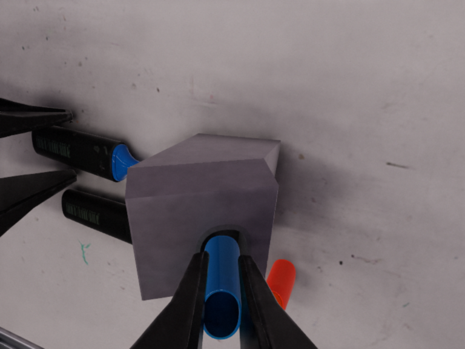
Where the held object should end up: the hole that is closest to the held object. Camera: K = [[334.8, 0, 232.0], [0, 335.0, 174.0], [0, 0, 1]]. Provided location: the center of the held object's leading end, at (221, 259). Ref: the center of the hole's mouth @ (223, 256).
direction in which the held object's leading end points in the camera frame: [-0.02, -0.44, 0.90]
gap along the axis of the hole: 3 mm
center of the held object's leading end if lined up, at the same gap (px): (224, 262)
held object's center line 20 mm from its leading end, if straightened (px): (230, 297)
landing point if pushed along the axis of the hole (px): (220, 254)
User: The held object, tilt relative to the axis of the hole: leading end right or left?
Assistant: right
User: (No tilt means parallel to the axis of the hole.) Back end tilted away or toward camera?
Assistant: toward
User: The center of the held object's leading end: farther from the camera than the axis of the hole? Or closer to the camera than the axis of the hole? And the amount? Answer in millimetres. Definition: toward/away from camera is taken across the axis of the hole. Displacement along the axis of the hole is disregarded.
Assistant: 2 mm closer
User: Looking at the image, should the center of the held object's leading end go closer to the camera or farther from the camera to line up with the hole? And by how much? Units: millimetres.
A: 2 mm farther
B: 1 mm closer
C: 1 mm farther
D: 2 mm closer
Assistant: A
